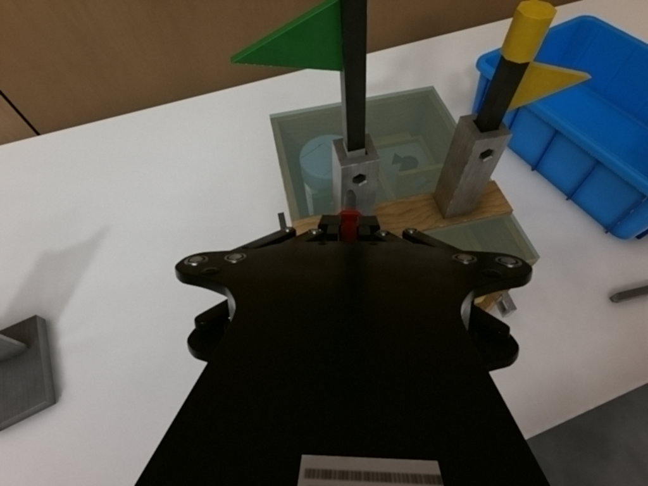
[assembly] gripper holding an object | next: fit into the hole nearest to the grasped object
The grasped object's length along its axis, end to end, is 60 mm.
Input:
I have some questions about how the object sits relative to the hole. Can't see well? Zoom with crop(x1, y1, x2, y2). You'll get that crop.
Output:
crop(310, 150, 410, 250)
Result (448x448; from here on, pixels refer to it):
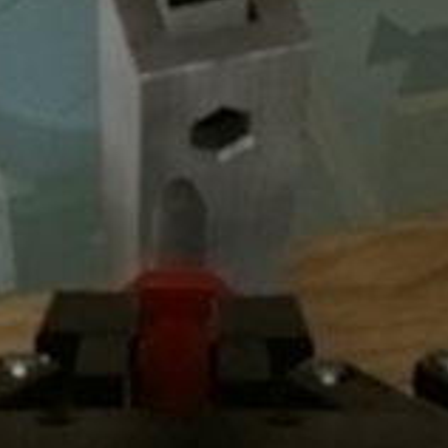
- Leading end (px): [181, 188]
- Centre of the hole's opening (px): [222, 134]
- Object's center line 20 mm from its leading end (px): [178, 290]
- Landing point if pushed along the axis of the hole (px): [172, 163]
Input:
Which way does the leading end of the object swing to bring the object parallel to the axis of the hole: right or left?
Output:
Left
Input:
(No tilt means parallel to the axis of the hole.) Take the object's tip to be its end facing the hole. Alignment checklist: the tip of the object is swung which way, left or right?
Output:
right
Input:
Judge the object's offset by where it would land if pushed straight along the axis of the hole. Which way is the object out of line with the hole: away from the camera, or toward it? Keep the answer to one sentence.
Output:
It is out of line away from the camera.
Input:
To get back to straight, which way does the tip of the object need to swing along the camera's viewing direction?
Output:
Toward the camera
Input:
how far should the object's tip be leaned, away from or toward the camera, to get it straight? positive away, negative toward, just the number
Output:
-21°
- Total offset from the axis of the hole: 7 mm
